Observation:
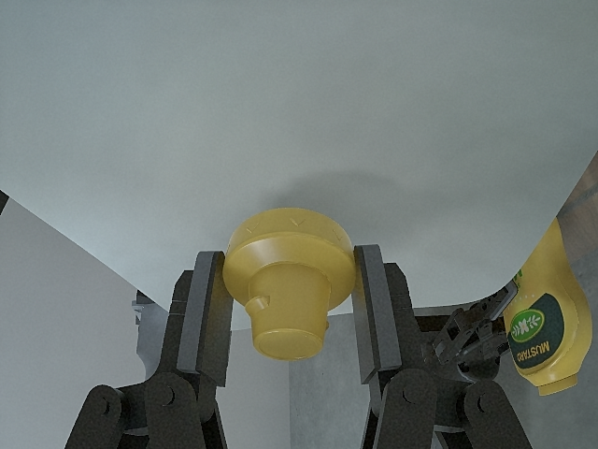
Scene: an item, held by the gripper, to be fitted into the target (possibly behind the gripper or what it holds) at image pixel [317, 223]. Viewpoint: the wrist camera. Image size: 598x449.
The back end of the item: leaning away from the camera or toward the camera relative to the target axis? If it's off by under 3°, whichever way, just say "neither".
Toward
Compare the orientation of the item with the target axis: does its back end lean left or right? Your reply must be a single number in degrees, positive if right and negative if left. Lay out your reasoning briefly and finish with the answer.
Leading end at (290, 257)
30 mm back along its center line: (288, 339)
If it were straight, that would be at (290, 349)
The difference has a component of 0.8 px left
At about 3.66 px/mm, that's 0.8 / 3.66 = 0.2 mm
Its back end leans asin(0.2 / 30) = 0° that way
Answer: 0
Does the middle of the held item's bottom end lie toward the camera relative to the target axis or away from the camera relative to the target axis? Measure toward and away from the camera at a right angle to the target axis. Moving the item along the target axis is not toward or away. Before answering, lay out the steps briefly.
Leading end at (290, 257), target at (317, 223)
Gap along the axis ≈ 11.7 mm
Pushed straight in, it lands at (289, 227)
Its miss has a component of 3.1 px away from the camera
Scale that way ≈ 1.62 px/mm
Offset = 3.1 / 1.62 = 1.9 mm
Answer: Away
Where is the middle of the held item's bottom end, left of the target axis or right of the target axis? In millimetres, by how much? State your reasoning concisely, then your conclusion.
Leading end at (290, 257), target at (317, 223)
Gap along the axis ≈ 11.7 mm
Pushed straight in, it lands at (289, 227)
Its miss has a component of 28.1 px left
Scale that way ≈ 2.92 px/mm
Offset = 28.1 / 2.92 = 9.6 mm
Answer: 9.6 mm left
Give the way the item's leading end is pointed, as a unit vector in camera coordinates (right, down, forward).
[0.00, -0.64, 0.77]
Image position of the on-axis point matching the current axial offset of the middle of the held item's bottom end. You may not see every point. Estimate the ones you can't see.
(319, 253)
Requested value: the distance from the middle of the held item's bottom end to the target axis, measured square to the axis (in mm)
9.8
